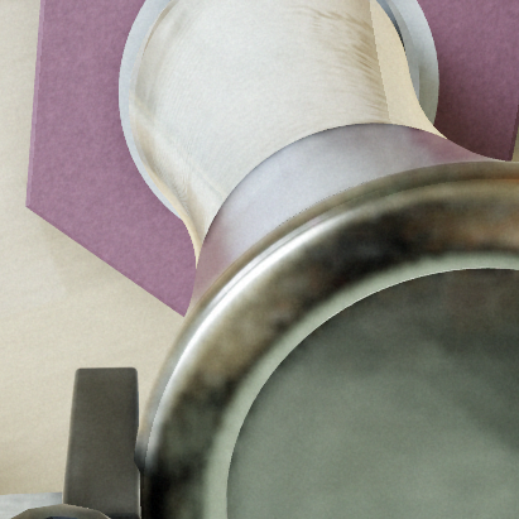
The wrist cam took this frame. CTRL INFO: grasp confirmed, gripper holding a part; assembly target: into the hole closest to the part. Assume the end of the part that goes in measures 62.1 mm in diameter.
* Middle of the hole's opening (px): [277, 93]
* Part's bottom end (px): [268, 101]
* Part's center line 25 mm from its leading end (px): [281, 126]
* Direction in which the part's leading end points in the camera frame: [0.00, -0.40, 0.92]
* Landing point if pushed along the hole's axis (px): [267, 99]

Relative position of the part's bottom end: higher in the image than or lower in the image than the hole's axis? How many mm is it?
1.2 mm lower

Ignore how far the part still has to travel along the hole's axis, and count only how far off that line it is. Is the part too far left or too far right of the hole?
left

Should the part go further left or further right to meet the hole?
right

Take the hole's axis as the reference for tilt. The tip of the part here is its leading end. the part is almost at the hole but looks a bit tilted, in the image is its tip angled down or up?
its tip is angled up.

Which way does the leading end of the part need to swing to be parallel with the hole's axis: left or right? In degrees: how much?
2° right

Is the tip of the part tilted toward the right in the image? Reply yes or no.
no
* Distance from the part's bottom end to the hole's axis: 2.5 mm
